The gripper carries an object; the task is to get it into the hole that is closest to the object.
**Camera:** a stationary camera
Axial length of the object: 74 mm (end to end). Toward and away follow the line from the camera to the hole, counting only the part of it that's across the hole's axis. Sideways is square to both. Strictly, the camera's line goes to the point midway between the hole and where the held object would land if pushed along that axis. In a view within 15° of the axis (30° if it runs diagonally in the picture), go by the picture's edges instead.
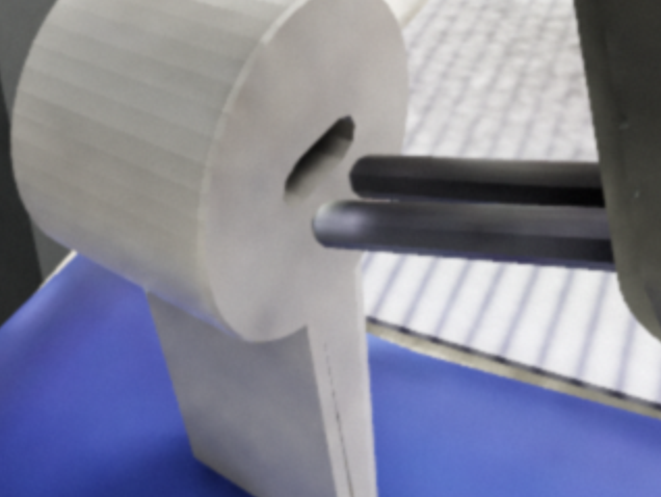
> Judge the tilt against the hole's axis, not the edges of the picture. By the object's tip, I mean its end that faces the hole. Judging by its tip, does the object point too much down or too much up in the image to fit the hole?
down
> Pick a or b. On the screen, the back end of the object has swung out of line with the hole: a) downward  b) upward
b
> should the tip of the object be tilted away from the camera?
no
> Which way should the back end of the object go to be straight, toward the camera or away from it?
Away from the camera, by 12°.
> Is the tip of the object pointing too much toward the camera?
No
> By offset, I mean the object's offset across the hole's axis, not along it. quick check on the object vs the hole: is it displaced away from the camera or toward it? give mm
toward the camera, 3.2 mm
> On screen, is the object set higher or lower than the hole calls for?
lower
